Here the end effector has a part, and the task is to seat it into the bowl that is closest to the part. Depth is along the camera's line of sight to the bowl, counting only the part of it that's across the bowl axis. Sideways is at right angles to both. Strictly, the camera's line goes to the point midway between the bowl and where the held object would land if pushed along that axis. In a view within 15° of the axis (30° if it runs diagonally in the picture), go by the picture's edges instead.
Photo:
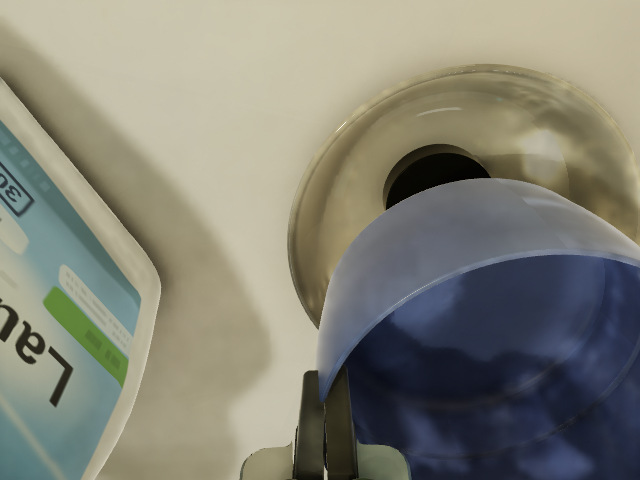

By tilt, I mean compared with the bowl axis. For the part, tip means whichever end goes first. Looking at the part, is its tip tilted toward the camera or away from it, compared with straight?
toward
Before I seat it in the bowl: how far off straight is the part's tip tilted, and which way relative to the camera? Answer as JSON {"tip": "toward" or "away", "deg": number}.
{"tip": "toward", "deg": 5.8}
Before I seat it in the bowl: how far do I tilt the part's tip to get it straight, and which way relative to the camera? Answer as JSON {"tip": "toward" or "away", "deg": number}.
{"tip": "away", "deg": 5.8}
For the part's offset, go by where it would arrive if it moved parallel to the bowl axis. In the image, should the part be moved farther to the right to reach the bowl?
Yes
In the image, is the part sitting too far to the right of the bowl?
No
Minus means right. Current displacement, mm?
10 mm
